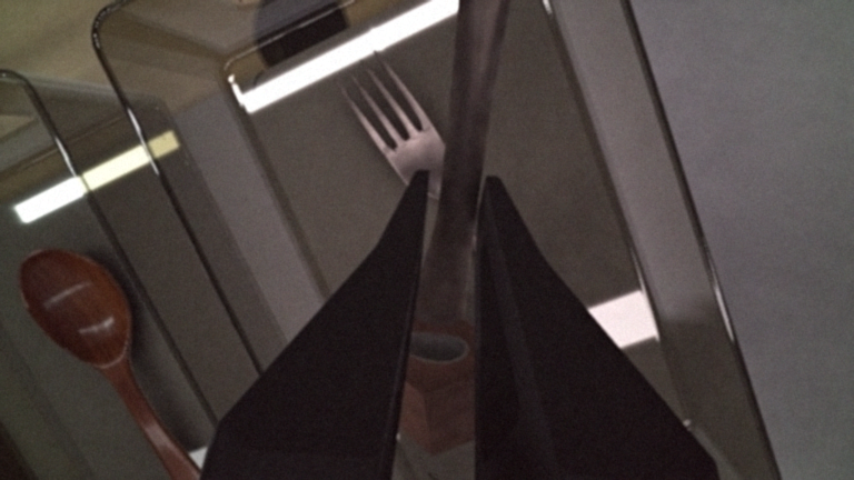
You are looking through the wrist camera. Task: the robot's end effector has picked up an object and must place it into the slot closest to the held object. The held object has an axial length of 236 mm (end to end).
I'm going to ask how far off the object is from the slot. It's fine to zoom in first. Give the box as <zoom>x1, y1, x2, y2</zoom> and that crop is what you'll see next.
<zoom>320, 150, 570, 400</zoom>
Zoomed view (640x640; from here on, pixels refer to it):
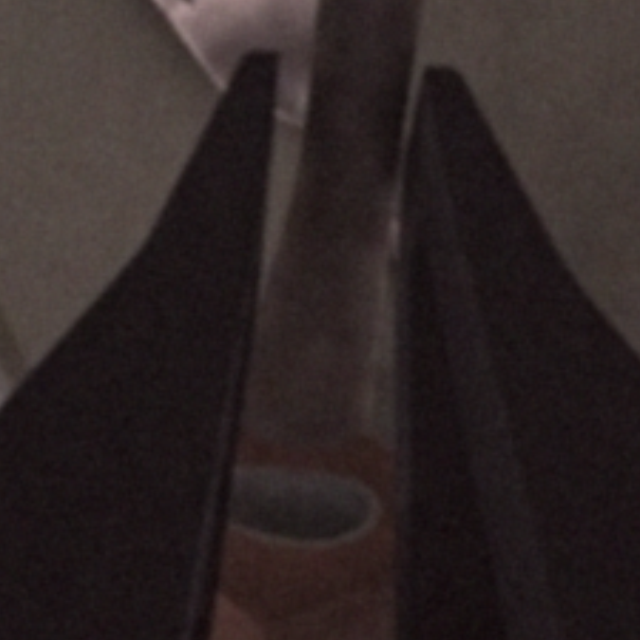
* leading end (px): (294, 442)
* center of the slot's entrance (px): (289, 505)
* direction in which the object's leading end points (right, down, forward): [-0.05, 0.65, 0.76]
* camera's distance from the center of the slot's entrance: 17.1 cm
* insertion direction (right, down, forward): [0.07, 0.71, 0.70]
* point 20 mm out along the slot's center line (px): (279, 415)
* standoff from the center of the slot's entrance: 5 mm
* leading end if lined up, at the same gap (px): (287, 482)
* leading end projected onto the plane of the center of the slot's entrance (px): (296, 465)
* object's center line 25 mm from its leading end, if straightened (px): (283, 321)
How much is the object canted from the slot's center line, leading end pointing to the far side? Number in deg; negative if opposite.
5
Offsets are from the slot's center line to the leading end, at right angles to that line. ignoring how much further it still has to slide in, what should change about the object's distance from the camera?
make it closer
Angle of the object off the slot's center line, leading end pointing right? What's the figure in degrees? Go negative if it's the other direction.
-7
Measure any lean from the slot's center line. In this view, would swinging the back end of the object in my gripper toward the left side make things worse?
No
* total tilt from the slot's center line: 9 degrees
